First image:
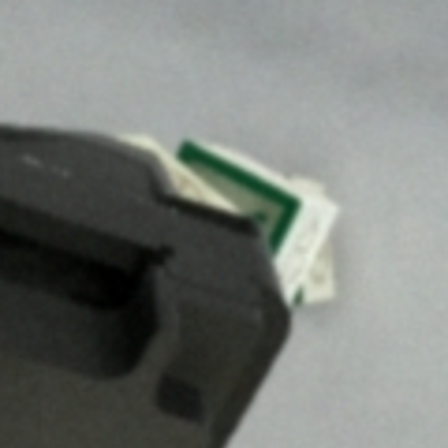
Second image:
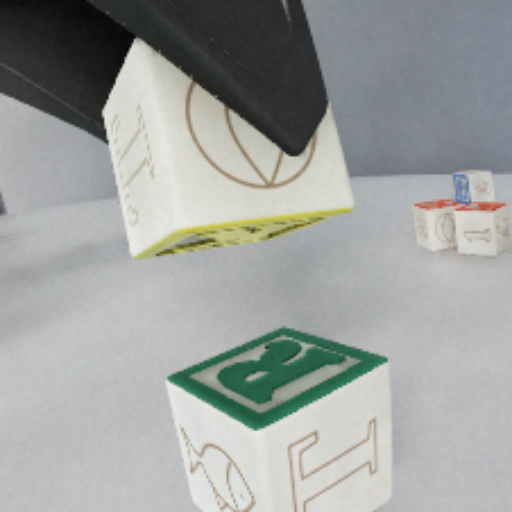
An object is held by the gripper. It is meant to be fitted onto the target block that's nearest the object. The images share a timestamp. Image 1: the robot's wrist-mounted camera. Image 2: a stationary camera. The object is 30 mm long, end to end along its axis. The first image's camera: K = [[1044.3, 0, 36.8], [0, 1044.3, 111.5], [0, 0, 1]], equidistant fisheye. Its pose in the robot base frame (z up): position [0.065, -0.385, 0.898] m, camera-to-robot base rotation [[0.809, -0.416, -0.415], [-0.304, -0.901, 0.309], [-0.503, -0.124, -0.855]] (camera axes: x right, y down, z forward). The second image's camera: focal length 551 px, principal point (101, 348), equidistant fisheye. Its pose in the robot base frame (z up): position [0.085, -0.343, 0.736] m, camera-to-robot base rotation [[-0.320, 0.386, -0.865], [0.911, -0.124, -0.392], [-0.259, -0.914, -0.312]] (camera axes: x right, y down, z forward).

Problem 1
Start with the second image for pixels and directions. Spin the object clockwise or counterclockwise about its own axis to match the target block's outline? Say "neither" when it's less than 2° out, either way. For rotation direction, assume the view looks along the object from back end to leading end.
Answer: Counterclockwise
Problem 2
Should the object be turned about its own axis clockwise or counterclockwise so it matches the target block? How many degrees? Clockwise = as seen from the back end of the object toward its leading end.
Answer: Counterclockwise, 8°
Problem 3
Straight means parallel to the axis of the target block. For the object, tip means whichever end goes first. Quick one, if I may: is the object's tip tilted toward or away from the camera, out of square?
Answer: Toward
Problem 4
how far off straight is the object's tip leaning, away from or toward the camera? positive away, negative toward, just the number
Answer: -16°
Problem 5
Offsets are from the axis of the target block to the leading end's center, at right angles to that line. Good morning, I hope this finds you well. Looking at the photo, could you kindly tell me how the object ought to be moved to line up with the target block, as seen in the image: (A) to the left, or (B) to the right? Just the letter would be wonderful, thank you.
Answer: B
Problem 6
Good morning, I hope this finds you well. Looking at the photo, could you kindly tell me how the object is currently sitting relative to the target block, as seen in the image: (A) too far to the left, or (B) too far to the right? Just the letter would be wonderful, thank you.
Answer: A
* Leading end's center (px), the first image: (166, 243)
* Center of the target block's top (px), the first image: (210, 233)
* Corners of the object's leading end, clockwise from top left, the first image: (146, 131), (261, 225), (186, 354), (83, 257)
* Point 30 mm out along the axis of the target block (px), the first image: (151, 230)
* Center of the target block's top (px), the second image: (272, 366)
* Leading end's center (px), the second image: (236, 237)
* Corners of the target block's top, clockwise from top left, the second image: (161, 376), (283, 324), (392, 355), (255, 430)
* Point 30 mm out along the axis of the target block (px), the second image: (240, 197)
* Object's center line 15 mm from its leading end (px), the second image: (217, 151)
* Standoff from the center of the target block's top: 24 mm
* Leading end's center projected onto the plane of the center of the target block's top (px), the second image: (261, 366)
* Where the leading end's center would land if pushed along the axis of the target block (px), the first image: (211, 244)
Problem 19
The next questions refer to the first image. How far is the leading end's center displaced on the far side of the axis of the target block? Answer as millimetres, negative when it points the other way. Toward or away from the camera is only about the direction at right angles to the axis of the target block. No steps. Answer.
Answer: 0
